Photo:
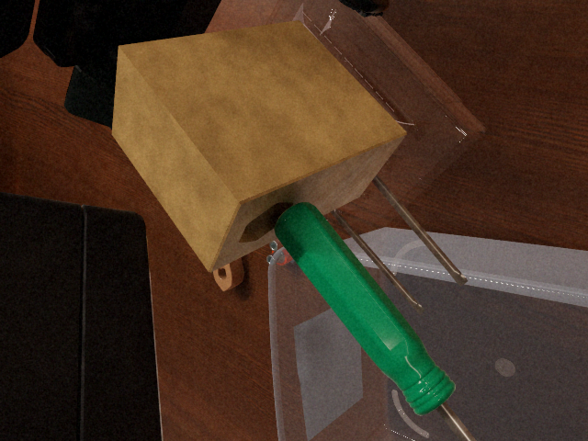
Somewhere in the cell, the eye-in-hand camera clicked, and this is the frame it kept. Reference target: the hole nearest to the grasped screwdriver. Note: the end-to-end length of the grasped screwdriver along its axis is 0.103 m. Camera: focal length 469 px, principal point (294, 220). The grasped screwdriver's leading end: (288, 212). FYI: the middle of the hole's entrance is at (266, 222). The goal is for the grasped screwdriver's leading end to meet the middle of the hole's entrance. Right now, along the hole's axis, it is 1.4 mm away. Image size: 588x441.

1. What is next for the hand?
Shift the grasped screwdriver 5.7 mm left. Then slide it straight in.

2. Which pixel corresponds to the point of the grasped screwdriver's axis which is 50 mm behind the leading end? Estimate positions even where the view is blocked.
(430, 391)

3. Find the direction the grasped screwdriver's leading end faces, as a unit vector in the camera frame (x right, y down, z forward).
[-0.59, -0.75, 0.28]

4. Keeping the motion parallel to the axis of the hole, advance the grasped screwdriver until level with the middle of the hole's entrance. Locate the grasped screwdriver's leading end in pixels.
(285, 207)
